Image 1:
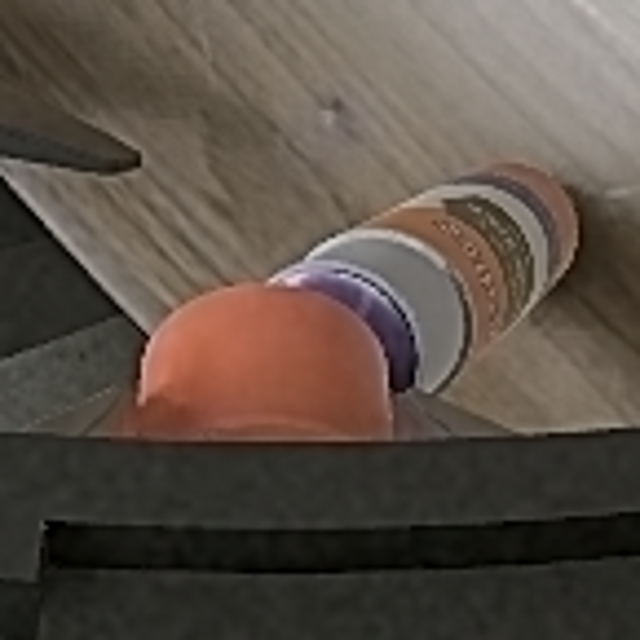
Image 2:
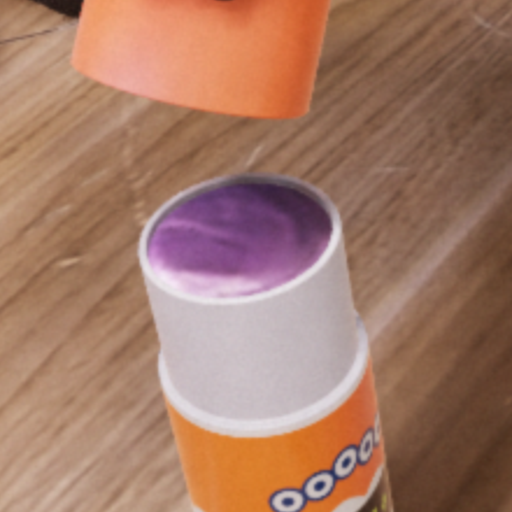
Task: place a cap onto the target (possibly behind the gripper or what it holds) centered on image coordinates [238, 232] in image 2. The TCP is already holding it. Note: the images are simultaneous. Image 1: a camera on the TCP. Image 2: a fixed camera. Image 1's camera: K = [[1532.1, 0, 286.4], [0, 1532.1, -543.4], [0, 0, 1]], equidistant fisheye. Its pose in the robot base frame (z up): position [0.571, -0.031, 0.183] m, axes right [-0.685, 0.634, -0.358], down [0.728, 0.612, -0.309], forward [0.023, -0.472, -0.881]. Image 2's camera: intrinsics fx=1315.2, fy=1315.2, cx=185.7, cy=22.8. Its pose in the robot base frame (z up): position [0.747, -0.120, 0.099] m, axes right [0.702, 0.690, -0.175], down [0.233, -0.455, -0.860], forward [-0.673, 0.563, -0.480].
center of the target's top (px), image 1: (329, 354)
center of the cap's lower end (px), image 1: (264, 378)
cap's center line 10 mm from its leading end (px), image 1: (264, 432)
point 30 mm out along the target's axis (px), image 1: (234, 415)
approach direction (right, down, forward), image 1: [0.36, 0.31, 0.88]
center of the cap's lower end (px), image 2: (189, 85)
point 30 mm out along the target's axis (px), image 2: (195, 16)
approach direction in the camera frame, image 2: [0.17, 0.86, 0.48]
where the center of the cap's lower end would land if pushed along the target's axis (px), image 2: (220, 235)
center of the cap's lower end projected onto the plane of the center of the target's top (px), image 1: (329, 337)
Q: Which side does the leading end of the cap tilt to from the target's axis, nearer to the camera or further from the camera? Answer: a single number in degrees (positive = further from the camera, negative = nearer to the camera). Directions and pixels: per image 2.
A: -21
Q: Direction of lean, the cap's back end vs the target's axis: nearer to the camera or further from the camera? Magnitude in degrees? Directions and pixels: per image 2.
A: 21° further
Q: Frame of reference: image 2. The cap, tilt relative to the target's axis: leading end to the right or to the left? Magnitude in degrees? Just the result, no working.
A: 23° left
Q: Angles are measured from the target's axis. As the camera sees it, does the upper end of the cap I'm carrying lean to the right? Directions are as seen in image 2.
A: Yes
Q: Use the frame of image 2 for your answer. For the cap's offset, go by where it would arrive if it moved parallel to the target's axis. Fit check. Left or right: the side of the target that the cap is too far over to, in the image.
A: Left
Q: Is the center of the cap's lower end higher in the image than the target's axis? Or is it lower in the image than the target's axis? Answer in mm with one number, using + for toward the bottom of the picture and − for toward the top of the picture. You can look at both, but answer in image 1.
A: -2
